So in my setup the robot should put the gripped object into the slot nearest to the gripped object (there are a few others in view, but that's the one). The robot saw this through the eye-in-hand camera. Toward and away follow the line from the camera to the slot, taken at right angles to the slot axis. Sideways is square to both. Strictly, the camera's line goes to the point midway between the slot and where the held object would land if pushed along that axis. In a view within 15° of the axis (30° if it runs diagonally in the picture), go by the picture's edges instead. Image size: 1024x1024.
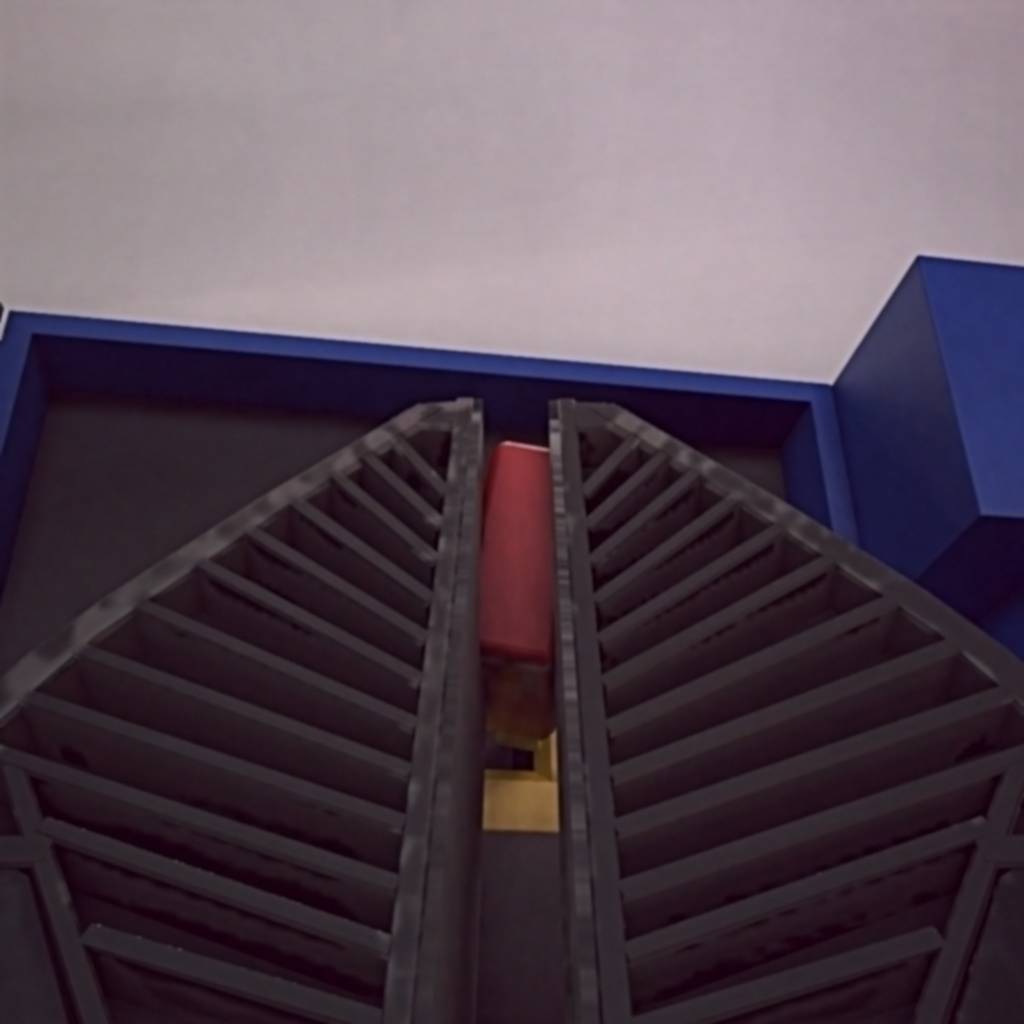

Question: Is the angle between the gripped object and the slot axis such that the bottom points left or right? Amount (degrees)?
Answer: Right, 6°

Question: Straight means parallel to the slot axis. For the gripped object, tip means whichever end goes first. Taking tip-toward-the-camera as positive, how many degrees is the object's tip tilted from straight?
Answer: -11 degrees

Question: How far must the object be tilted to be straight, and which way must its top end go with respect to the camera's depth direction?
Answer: 11 degrees, top end away from the camera

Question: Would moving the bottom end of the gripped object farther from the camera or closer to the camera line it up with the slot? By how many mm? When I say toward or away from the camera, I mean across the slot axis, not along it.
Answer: Closer, 1.0 mm

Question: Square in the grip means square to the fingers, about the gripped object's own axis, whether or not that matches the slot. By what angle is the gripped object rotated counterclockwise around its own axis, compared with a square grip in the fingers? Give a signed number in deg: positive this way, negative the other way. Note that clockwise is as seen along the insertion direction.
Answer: -11

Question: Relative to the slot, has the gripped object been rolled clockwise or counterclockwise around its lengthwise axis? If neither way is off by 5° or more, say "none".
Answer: Clockwise

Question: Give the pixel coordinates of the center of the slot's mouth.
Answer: (508, 705)

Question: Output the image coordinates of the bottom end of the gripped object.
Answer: (528, 693)

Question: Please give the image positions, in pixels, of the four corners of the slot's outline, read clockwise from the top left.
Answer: (471, 638), (543, 642), (546, 776), (470, 773)

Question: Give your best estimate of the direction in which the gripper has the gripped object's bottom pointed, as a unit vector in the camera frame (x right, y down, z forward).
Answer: [0.02, 0.39, 0.92]

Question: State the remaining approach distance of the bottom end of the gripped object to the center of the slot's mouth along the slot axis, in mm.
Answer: 2.7 mm

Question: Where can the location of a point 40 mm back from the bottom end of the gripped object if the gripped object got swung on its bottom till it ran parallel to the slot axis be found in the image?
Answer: (619, 491)

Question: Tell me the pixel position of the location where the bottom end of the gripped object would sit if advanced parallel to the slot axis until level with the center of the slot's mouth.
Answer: (524, 703)
